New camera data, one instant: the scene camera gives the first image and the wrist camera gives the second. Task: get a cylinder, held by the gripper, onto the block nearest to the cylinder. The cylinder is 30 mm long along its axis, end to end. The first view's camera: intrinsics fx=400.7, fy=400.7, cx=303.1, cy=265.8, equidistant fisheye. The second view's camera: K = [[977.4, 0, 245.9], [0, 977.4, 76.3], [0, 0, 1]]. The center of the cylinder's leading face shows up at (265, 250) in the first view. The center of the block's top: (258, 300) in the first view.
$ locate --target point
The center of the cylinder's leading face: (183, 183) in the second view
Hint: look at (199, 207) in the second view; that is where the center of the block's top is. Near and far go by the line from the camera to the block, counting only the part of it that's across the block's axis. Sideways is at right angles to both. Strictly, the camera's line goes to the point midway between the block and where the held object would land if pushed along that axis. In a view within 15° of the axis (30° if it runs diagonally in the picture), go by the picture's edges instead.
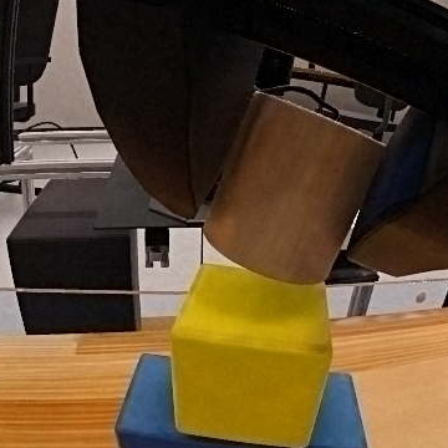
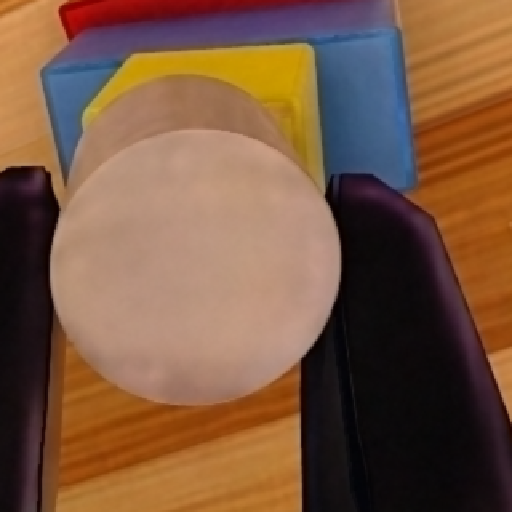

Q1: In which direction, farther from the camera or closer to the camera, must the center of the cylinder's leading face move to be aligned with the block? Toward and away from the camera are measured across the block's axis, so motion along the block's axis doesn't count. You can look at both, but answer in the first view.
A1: Closer

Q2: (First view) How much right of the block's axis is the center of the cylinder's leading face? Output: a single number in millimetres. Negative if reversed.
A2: 0.3

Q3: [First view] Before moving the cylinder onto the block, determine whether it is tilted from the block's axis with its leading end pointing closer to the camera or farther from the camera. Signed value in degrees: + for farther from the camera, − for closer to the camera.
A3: -6

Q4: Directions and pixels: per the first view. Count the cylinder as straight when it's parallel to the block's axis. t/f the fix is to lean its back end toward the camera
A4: true

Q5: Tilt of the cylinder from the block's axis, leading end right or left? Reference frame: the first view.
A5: Left
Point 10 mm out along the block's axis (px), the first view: (263, 256)
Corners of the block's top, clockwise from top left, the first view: (201, 259), (326, 276), (335, 353), (168, 330)
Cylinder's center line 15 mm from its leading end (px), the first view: (292, 185)
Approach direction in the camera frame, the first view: [-0.16, 0.88, 0.45]
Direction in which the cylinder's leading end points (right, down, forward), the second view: [-0.11, -0.18, 0.98]
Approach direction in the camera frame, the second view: [0.12, -0.30, 0.95]
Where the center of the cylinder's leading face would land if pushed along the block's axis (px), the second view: (194, 158)
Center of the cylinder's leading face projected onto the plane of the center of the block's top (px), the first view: (261, 283)

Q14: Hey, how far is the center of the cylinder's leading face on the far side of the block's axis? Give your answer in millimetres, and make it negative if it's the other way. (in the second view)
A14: -6.3

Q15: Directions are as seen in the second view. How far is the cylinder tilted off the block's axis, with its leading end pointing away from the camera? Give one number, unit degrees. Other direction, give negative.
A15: 12

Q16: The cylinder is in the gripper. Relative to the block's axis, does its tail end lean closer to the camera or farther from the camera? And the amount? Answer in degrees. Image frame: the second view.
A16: 12 deg closer
